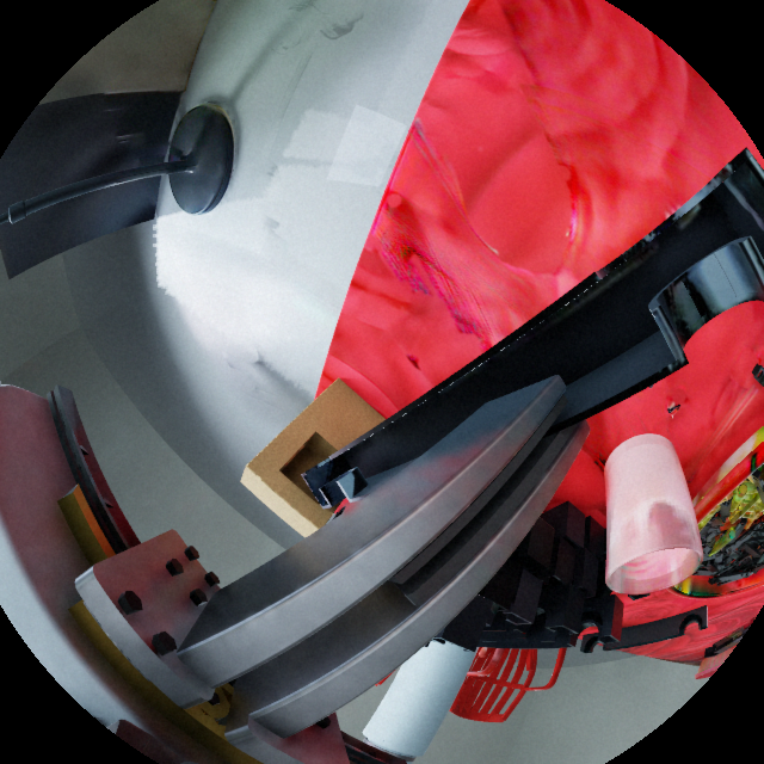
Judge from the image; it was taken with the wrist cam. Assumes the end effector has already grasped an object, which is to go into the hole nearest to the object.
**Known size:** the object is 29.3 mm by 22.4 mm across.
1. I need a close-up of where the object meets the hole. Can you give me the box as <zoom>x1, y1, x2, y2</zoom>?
<zoom>210, 380, 430, 600</zoom>
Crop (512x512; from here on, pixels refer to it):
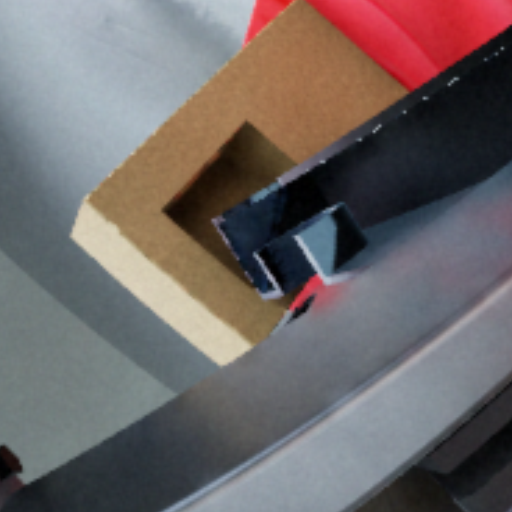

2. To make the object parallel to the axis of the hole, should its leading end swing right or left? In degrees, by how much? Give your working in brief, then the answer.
Leading end at x=285, y=230
50 mm back along its center line: x=389, y=181
If it were straight, that would be at x=382, y=149
The difference has a component of 7.9 px right
At about 4.95 px/mm, that's 7.9 / 4.95 = 1.6 mm
Its back end leans asin(1.6 / 50) = 2° that way, so its leading end points left
So: 2° right

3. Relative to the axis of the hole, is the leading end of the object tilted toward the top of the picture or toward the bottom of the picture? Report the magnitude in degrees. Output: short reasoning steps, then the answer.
Leading end at x=285, y=230
50 mm back along its center line: x=389, y=181
If it were straight, that would be at x=382, y=149
The difference has a component of 29.6 px toward the bottom of the picture
At about 4.84 px/mm, that's 29.6 / 4.84 = 6.1 mm
Its back end leans asin(6.1 / 50) = 7° that way, so its leading end points toward the top of the picture
So: 7° up

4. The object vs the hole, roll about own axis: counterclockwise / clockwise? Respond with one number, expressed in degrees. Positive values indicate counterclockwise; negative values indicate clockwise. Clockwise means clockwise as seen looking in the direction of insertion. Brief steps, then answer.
Across its leading end, its midline runs from x=260, y=191 to x=310, y=268
Matched to the hole, that would run from x=251, y=199 to x=318, y=260
So it's rolled about 17° clockwise
So: -17

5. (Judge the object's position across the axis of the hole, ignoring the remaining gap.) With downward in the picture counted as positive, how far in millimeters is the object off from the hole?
+6.8 mm

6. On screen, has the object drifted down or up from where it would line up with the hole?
Down
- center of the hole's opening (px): x=248, y=201
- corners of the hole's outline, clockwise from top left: x=246, y=119, x=328, y=190, x=252, y=289, x=160, y=210
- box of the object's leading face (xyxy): [211, 164, 353, 300]
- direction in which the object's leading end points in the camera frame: [-0.51, 0.44, 0.74]
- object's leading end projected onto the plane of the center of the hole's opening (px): x=280, y=233
